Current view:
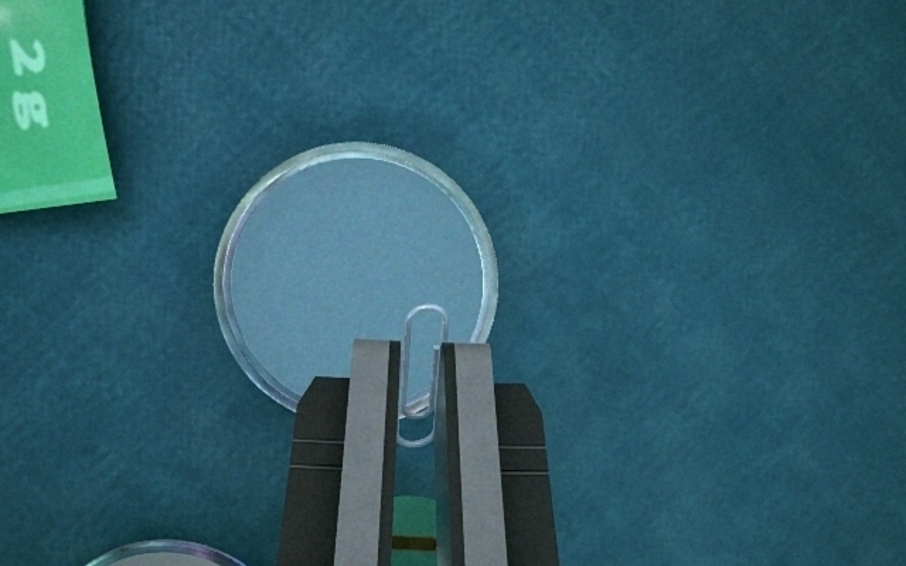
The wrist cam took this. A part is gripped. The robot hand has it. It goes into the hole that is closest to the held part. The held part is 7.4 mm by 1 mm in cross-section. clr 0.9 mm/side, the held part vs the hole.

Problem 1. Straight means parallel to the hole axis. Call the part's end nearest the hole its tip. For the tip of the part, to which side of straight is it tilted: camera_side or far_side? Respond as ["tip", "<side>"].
["tip", "far_side"]

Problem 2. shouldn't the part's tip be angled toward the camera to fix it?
yes

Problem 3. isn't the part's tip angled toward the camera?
no

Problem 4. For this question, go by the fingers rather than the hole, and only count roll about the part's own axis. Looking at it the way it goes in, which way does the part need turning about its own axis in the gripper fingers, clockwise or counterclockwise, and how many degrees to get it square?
9° clockwise

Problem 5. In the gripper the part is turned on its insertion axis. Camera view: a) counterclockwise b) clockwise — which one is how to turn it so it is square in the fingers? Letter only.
b

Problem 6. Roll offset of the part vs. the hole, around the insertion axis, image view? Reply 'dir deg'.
ccw 10

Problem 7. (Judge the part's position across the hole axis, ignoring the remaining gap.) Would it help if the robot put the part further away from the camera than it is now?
Yes

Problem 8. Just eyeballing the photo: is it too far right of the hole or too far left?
It's too far left.

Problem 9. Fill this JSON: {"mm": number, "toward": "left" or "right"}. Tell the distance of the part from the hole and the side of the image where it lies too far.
{"mm": 1, "toward": "left"}
